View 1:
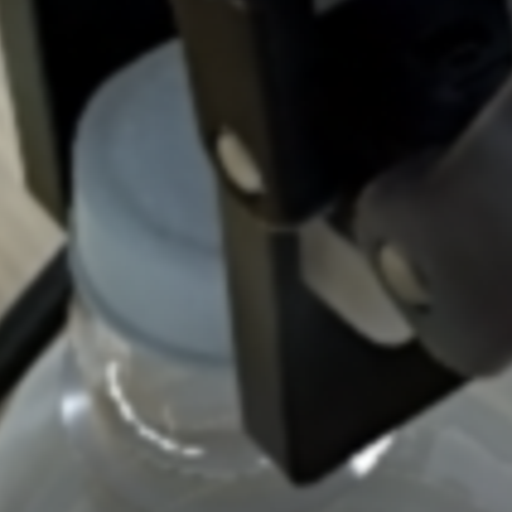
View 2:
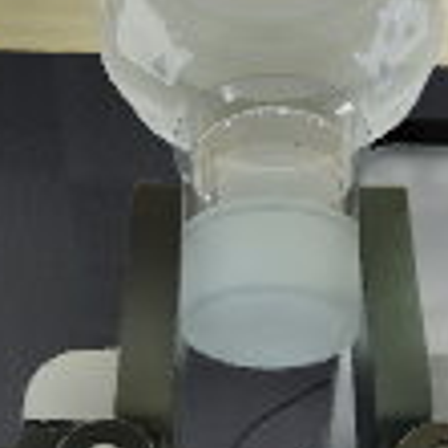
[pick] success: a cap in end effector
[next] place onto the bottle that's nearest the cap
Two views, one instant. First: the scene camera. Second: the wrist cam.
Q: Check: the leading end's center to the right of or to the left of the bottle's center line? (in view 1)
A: Right
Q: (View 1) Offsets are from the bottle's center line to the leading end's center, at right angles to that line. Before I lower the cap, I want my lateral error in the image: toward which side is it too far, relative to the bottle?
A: The right.
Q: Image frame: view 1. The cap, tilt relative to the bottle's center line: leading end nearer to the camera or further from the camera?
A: Nearer
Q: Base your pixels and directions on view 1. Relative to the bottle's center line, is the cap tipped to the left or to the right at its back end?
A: Right
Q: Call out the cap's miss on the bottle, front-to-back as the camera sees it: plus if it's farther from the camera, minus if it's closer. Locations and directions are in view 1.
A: +1 mm
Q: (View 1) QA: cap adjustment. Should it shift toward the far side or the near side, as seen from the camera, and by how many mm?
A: Near side, 1 mm
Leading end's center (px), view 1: (243, 236)
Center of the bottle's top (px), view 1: (217, 300)
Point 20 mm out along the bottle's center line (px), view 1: (184, 159)
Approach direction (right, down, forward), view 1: [0.18, 0.60, 0.78]
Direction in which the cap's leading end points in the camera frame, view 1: [0.08, 0.66, 0.74]
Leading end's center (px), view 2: (271, 254)
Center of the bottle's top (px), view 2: (272, 206)
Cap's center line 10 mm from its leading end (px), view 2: (271, 315)
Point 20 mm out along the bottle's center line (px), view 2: (273, 318)
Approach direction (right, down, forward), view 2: [0.00, -0.68, 0.74]
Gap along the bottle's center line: 6 mm
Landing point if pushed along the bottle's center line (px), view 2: (271, 222)
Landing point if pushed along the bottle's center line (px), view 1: (252, 278)
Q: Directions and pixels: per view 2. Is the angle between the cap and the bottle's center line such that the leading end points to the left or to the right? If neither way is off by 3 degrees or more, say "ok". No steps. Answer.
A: ok
